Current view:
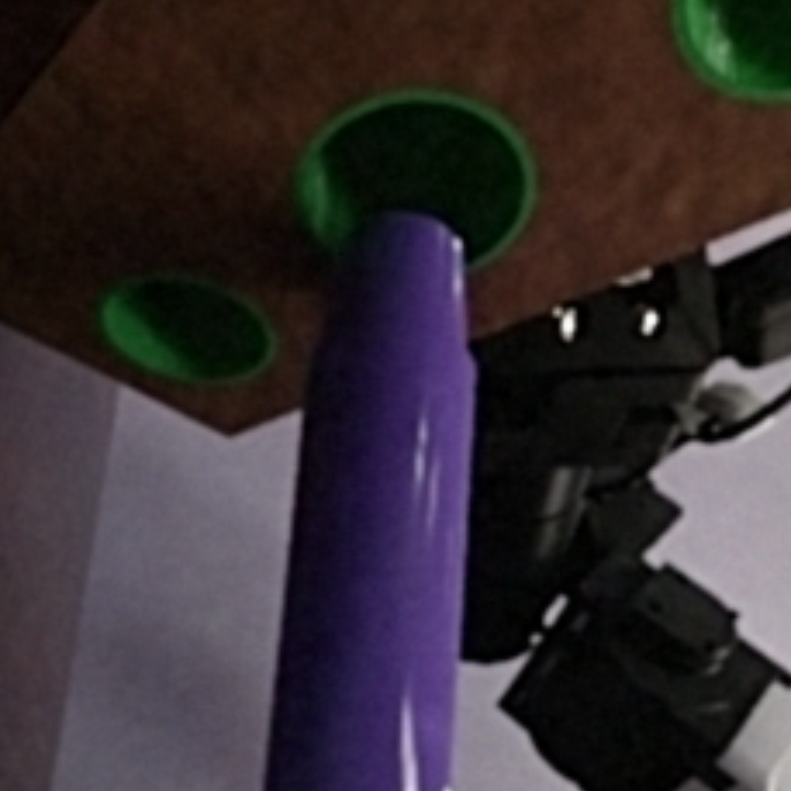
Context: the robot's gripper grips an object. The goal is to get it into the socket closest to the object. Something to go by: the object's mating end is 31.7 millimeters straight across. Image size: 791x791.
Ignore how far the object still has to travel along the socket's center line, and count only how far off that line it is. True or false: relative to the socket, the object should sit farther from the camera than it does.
False
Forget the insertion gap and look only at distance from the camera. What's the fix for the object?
Move it toward the camera.
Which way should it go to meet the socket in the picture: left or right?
Right
